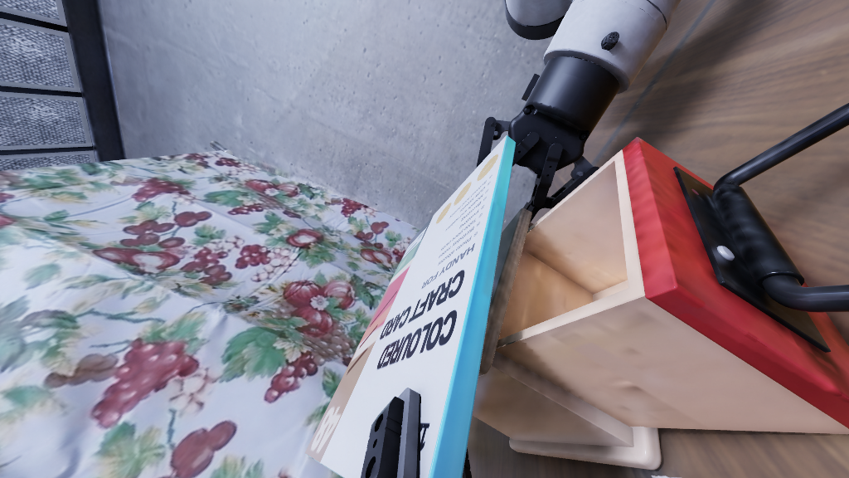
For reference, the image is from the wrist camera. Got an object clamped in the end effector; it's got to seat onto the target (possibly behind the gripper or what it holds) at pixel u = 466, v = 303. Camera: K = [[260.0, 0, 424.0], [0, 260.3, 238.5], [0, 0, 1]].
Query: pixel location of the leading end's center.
[423, 290]
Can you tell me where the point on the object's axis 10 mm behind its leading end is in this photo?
[415, 284]
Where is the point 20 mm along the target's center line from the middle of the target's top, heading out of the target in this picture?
[447, 293]
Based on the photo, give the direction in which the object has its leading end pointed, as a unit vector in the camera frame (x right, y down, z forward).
[0.82, 0.55, 0.18]
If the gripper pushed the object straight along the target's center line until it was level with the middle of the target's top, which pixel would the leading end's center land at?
[462, 311]
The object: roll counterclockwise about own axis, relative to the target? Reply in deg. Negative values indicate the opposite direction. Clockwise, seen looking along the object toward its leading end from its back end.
+5
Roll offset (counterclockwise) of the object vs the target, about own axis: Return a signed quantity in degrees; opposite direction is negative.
+5
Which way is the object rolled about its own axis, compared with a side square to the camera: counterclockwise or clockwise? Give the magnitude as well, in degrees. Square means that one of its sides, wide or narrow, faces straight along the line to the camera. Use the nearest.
counterclockwise, 33°
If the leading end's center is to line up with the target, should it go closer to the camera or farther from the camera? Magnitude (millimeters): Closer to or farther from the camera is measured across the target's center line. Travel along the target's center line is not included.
Unclear from this view: probably between 8.0 mm closer and 15.0 mm farther. I'd look again from closer, or from another side.
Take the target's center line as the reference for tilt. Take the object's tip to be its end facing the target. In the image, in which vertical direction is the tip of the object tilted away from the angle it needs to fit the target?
Down
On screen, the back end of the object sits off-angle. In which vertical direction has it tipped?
Up
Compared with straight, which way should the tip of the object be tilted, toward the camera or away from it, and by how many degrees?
Toward the camera, 15°
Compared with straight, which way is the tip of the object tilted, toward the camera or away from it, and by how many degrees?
Away from the camera, 15°
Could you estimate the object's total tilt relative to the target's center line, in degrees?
16°
